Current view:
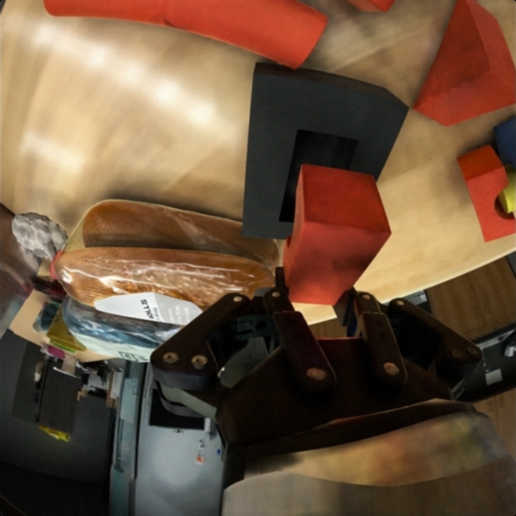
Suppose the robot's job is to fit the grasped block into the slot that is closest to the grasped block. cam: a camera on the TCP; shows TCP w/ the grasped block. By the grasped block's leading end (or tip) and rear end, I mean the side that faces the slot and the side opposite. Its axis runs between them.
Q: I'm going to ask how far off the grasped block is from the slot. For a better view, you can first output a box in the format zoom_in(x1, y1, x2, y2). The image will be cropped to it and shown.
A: zoom_in(210, 100, 440, 330)
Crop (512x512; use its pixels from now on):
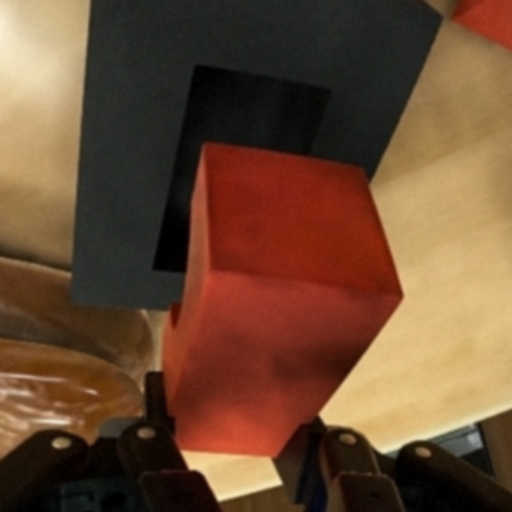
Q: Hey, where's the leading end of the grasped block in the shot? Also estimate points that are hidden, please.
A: (248, 264)
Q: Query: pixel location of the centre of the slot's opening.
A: (233, 188)
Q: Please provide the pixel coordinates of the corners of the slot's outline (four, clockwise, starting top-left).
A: (194, 64), (332, 89), (257, 280), (151, 270)
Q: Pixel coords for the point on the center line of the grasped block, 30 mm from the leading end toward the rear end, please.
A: (256, 361)
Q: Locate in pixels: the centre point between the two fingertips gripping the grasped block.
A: (217, 402)
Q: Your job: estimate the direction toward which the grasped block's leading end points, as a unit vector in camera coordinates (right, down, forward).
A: [0.09, -0.84, 0.54]
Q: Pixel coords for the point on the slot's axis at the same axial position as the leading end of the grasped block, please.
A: (247, 256)
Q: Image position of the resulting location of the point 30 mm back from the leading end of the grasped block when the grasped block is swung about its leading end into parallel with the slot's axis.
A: (264, 358)
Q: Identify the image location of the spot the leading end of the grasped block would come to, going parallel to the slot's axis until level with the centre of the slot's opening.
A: (234, 196)
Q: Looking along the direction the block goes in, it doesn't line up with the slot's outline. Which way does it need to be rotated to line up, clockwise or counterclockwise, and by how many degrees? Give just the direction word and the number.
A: clockwise 3
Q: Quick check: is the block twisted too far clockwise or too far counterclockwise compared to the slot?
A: counterclockwise
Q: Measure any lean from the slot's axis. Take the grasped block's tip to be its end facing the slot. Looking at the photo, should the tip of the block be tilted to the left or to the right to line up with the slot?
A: To the left.
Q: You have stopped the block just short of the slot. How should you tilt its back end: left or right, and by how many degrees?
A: Right, 4°
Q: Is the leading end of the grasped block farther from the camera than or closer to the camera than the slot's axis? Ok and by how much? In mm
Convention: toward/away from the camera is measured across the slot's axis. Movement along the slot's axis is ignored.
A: Farther, 3 mm
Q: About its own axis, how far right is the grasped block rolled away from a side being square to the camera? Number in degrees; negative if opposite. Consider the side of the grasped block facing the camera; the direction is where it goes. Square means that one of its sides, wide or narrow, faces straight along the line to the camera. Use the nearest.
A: +17
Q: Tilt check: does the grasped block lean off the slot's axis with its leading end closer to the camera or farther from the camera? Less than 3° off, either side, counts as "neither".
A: neither
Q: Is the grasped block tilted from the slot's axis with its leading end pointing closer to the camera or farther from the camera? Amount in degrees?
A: Closer, 2°
